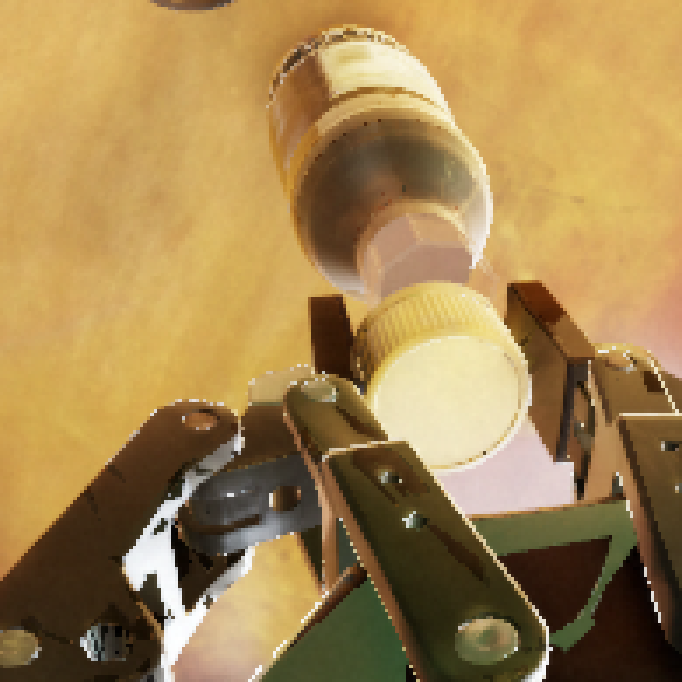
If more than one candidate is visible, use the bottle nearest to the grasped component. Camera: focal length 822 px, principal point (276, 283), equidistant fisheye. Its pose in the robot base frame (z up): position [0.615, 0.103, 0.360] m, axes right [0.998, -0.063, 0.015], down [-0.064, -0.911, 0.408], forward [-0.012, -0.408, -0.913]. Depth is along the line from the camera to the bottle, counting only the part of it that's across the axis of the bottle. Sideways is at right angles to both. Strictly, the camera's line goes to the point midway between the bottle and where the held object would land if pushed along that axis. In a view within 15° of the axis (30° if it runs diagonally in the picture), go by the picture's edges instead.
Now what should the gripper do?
Move the grasped component 6 mm to the right and 8 mm toward the viewer. Then slide it straight on.
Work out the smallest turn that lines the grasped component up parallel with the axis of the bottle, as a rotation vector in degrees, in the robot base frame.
[1, -1, 0]
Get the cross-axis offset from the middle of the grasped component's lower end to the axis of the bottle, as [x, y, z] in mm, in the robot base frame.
[2.7, 9.1, 0.0]
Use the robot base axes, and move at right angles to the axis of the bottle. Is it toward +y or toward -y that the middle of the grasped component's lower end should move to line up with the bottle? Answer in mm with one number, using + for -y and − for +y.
-9
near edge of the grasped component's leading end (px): (400, 288)
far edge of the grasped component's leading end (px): (454, 418)
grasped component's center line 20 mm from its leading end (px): (449, 408)
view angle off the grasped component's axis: 31 degrees
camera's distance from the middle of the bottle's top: 17.2 cm
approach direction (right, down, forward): [-0.02, -0.41, 0.91]
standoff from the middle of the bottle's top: 8 mm
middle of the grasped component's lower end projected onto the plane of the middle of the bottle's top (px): (422, 338)
